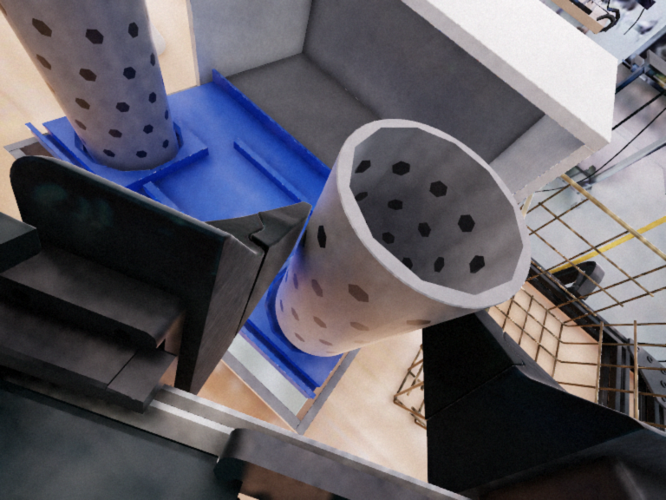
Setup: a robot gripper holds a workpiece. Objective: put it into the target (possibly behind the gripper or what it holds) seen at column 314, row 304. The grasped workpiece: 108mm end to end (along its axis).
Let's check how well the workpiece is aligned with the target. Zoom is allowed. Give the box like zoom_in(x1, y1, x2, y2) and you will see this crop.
zoom_in(210, 90, 540, 420)
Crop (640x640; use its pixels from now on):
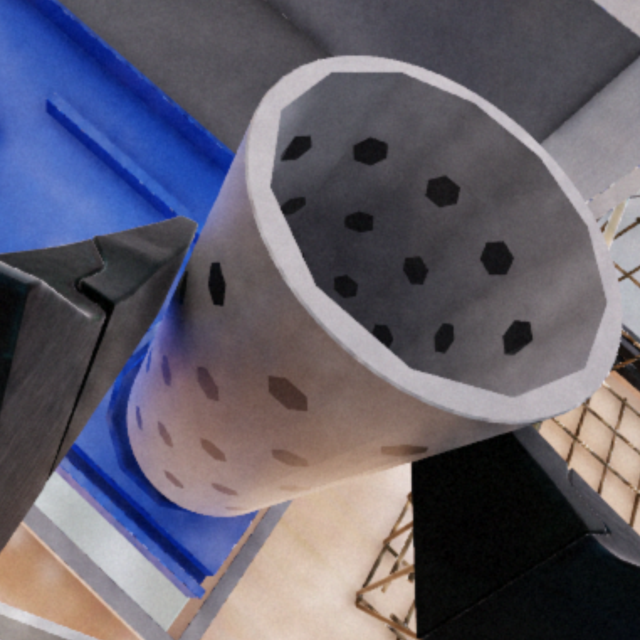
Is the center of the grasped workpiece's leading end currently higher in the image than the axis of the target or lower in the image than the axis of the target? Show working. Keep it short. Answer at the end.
Bottom at [221, 416], target at [203, 415]
Gap along the axis ≈ 24.3 mm
Pushed straight in, it lands at [201, 435]
Its miss has a component of 19.9 px toward the bottom of the picture
Scale that way ≈ 2.8 px/mm
Offset = 19.9 / 2.8 = 7.1 mm
So: lower
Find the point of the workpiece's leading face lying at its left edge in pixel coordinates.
[127, 408]
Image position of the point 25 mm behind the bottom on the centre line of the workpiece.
[247, 393]
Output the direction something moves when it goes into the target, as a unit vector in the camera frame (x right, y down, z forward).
[-0.31, 0.44, 0.84]
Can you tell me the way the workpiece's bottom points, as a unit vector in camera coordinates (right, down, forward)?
[-0.31, 0.43, 0.84]
